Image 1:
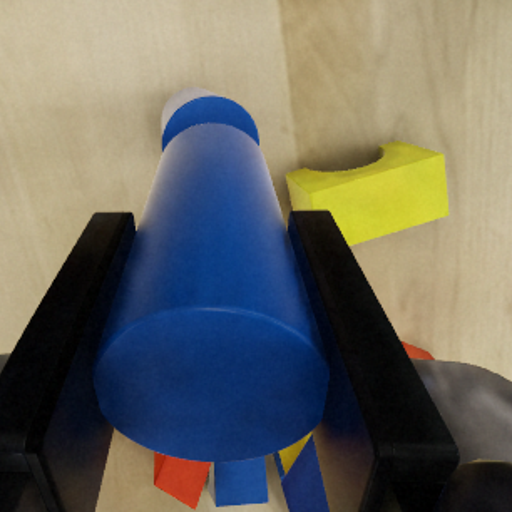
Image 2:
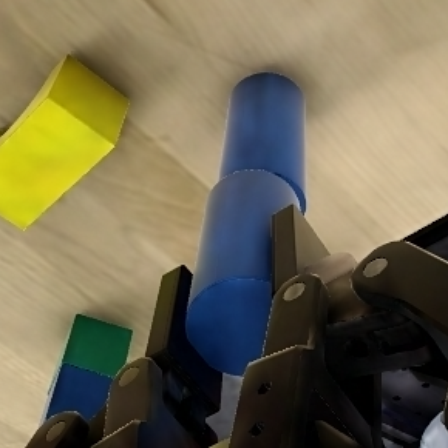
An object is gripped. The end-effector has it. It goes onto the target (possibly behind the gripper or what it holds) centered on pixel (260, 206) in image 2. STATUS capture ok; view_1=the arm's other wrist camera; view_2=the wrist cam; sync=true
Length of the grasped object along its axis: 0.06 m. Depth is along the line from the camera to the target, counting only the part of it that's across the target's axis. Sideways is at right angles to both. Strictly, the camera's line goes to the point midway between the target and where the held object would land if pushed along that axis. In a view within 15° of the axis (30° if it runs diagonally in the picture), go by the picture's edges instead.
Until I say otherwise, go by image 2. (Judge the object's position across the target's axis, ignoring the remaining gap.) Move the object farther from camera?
Yes
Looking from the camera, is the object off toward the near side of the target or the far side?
Near side
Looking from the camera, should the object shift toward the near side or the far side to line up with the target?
Far side
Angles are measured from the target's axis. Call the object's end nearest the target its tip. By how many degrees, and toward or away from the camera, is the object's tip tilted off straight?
14 degrees, away from the camera.
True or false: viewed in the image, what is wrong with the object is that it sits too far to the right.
False
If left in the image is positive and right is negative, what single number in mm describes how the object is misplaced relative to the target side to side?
+2.4 mm
